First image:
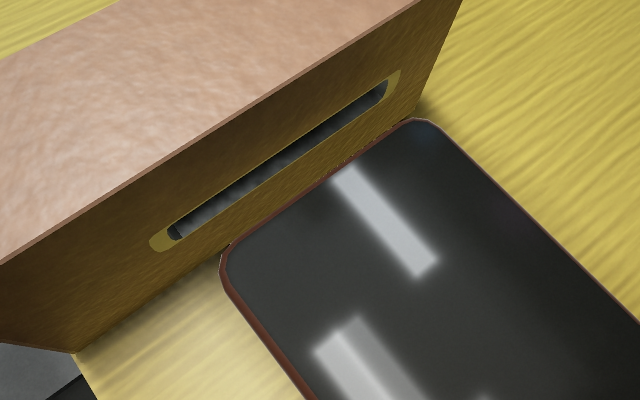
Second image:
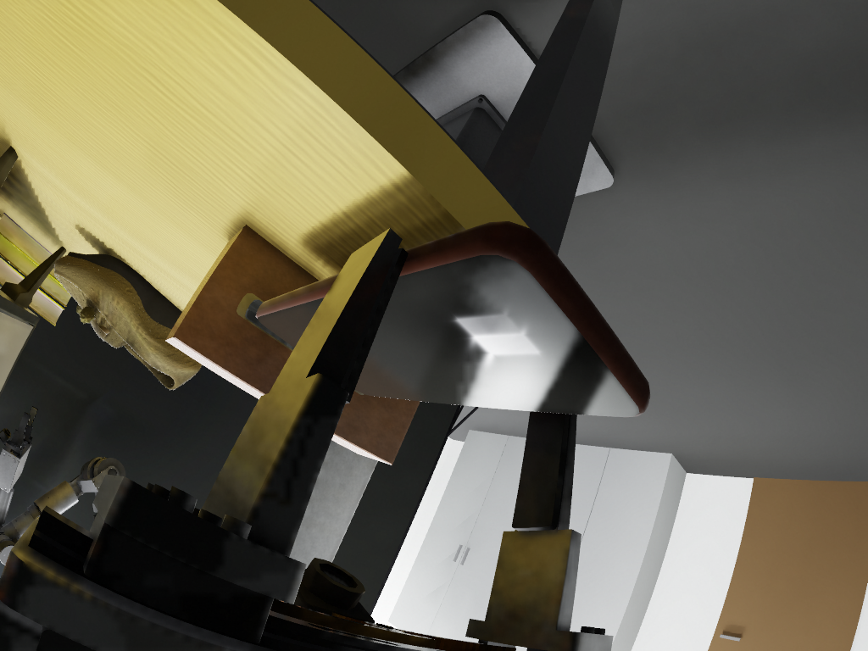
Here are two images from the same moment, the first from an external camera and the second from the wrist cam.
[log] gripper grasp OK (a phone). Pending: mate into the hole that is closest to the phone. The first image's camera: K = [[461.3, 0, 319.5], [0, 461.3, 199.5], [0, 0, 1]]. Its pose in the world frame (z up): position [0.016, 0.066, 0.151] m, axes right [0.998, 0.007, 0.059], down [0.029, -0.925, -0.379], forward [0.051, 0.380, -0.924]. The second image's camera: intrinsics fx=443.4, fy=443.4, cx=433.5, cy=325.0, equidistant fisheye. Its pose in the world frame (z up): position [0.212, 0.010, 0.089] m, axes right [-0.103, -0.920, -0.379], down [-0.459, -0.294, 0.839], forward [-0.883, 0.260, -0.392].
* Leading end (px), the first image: (320, 180)
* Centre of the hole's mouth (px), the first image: (287, 156)
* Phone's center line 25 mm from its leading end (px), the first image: (382, 251)
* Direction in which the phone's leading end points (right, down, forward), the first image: [-0.64, -0.73, 0.26]
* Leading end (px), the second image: (312, 352)
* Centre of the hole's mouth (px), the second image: (308, 347)
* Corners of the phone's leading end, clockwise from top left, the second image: (265, 307), (364, 379), (357, 392), (256, 320)
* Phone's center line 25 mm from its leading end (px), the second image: (335, 351)
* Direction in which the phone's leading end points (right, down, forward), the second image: [-0.64, 0.07, 0.77]
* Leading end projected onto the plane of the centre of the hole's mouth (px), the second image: (302, 352)
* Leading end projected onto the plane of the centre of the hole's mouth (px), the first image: (290, 147)
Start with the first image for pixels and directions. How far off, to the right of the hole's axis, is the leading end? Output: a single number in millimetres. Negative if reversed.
2
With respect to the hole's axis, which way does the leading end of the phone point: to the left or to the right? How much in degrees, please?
0 deg
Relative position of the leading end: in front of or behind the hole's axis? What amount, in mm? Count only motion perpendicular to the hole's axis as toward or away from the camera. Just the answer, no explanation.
4 mm in front
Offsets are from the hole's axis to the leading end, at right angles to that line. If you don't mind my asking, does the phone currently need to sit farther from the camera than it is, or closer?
farther
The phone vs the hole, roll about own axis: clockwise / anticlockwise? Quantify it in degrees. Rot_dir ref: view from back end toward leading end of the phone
2 deg clockwise
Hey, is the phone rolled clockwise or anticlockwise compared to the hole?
Clockwise
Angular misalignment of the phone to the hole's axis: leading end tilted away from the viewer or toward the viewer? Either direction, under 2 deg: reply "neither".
neither
